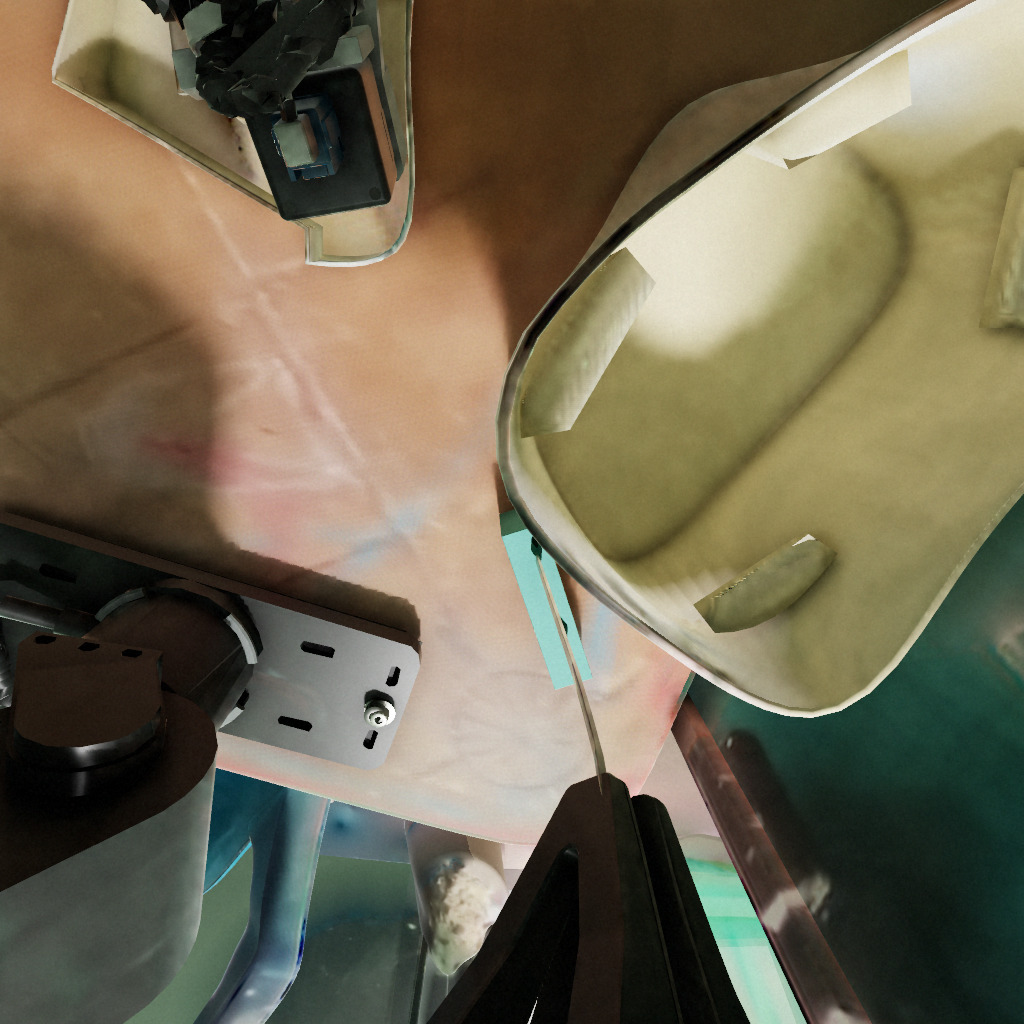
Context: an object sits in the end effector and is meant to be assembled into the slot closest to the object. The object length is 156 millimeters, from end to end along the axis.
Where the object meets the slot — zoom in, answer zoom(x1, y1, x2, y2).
zoom(480, 490, 580, 590)
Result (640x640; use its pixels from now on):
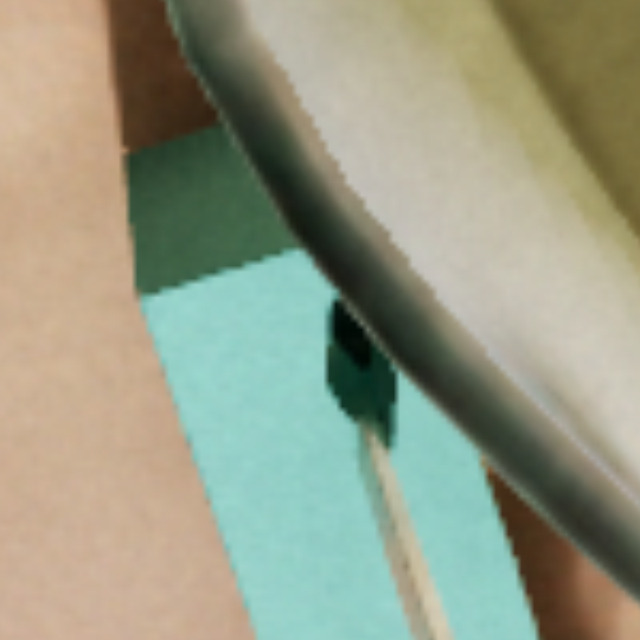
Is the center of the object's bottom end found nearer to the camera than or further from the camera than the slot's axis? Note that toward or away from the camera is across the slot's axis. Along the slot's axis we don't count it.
Further
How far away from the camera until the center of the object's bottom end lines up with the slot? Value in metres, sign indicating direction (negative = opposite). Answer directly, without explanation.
-0.0049
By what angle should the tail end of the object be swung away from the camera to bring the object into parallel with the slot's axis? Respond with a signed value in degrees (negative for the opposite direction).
1
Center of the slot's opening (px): (361, 377)
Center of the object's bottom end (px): (371, 455)
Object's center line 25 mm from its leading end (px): (414, 602)
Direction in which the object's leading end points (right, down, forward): [-0.06, -0.26, 0.96]
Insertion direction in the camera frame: [-0.05, -0.29, 0.96]
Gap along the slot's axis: 0.0010 m
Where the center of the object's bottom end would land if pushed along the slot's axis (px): (370, 449)
